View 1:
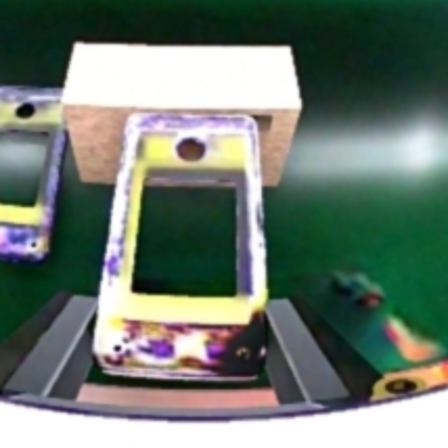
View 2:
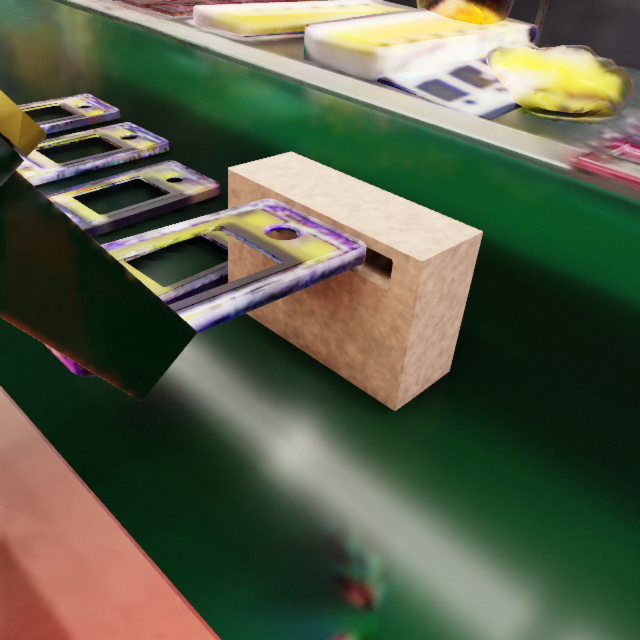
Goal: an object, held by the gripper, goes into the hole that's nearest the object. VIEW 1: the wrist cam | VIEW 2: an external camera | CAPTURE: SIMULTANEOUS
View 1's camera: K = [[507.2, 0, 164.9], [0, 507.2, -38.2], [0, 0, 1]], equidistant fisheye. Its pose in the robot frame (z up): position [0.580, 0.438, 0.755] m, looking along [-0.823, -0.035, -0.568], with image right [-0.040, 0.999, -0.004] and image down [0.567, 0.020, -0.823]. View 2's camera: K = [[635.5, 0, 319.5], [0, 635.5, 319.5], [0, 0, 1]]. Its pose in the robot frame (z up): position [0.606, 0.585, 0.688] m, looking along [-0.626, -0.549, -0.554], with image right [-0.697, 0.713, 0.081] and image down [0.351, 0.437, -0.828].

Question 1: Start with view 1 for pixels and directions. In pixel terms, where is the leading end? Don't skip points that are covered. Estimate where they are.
(191, 118)

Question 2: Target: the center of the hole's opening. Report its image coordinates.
(203, 123)

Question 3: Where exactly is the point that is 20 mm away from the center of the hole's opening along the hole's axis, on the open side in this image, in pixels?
(203, 162)

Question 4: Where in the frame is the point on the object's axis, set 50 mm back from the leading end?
(186, 227)

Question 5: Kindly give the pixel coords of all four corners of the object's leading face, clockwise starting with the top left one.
(131, 111), (253, 114), (251, 124), (132, 121)

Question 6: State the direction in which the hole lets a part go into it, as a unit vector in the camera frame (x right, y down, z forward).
[0.04, -0.57, 0.82]

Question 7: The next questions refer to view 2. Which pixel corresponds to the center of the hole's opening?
(329, 244)

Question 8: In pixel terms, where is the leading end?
(317, 227)

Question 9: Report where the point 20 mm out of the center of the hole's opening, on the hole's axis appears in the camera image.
(289, 260)

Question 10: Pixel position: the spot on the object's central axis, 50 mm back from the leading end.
(203, 265)

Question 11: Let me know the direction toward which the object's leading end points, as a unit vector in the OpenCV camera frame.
[0.72, -0.33, 0.61]

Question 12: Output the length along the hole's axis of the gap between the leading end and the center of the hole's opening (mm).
1.6 mm

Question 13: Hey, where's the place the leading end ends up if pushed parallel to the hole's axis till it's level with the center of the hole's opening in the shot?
(321, 226)

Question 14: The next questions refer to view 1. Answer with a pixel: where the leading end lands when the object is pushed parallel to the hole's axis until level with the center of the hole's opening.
(191, 115)

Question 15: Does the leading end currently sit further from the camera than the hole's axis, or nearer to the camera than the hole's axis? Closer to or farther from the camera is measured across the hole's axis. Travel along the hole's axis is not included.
nearer

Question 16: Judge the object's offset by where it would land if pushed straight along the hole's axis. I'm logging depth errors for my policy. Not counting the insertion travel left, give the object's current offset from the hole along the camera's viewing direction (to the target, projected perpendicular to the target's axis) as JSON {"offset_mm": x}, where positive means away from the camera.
{"offset_mm": -5.5}

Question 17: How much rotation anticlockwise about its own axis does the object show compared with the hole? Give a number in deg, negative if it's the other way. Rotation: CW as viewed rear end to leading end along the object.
1

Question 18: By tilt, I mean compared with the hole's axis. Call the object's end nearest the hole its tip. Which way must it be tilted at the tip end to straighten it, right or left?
left

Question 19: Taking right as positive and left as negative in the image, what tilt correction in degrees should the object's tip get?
-2°
